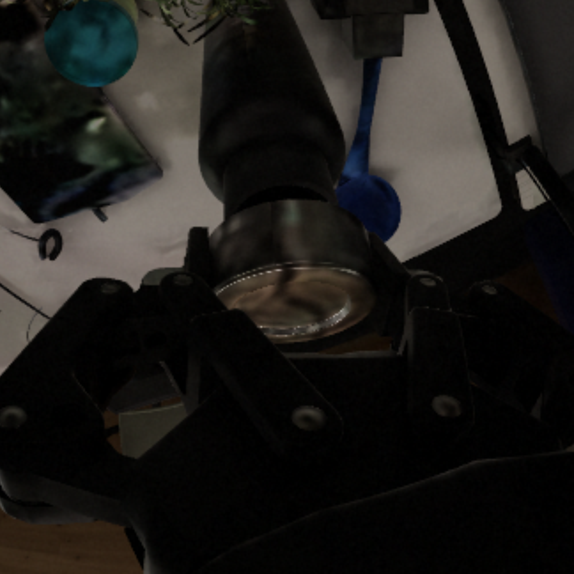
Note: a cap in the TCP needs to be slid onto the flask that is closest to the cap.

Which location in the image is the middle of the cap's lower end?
(287, 250)
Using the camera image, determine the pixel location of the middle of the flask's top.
(283, 225)
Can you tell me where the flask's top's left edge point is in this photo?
(224, 235)
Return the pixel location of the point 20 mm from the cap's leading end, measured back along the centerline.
(291, 301)
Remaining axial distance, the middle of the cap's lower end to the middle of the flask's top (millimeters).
26.4 mm
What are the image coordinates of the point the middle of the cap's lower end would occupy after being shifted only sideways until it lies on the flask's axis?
(290, 276)
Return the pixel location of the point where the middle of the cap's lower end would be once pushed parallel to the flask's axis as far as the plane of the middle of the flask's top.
(279, 199)
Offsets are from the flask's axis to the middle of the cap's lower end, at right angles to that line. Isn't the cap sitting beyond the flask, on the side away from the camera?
No
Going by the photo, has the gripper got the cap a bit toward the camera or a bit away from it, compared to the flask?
A bit toward the camera, 14.4 mm.
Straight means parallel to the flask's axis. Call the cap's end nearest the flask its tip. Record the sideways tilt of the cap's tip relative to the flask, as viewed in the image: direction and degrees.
Right, 2.6°
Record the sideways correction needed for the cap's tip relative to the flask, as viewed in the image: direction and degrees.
Left, 2.6°
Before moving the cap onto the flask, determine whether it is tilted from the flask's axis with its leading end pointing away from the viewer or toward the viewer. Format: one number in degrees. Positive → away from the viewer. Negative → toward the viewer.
-8.9
